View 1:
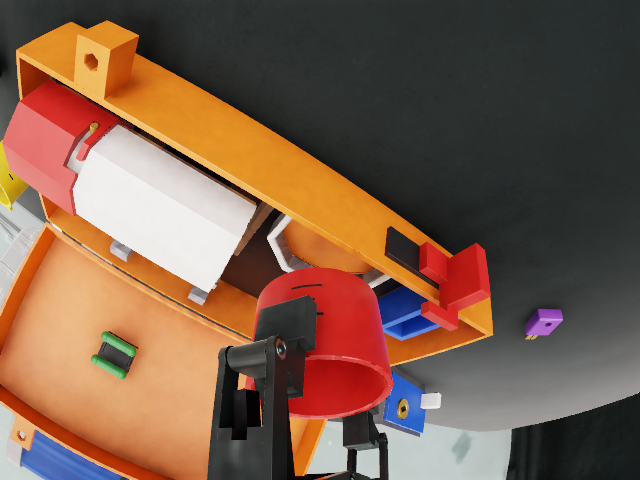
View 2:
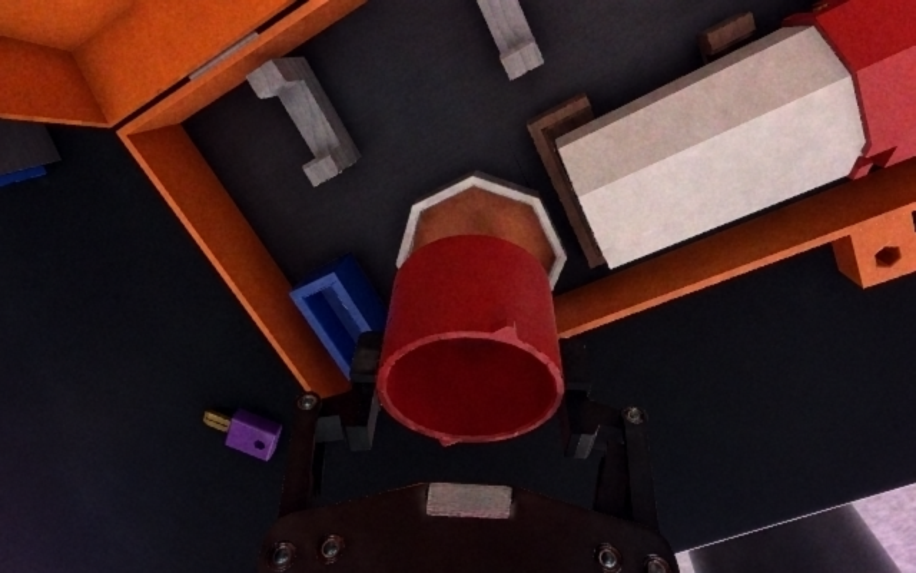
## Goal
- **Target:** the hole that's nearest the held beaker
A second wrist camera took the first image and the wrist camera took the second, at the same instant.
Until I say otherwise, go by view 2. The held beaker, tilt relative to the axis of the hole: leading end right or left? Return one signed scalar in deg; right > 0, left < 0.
-8
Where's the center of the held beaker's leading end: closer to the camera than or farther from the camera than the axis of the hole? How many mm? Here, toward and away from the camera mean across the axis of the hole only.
1 mm closer
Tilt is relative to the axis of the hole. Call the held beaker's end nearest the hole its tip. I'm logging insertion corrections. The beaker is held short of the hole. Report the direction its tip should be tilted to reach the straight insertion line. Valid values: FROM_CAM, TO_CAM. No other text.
FROM_CAM
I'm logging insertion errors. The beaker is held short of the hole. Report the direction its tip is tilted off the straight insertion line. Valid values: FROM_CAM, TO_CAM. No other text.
TO_CAM
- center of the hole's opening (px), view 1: (332, 257)
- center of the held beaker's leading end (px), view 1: (317, 311)
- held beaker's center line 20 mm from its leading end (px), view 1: (318, 347)
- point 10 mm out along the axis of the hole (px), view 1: (328, 272)
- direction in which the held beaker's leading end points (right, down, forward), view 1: [-0.02, -0.59, 0.80]
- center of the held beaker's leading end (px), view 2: (471, 295)
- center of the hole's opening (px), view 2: (479, 262)
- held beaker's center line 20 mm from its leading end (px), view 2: (470, 338)
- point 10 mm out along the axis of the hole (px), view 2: (477, 271)
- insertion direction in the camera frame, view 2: [0.12, -0.43, 0.90]
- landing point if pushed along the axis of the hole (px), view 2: (479, 260)
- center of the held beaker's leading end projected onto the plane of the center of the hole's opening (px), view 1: (331, 257)
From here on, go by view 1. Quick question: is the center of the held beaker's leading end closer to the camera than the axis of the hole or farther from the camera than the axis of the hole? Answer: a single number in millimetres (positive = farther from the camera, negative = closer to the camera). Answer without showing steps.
0
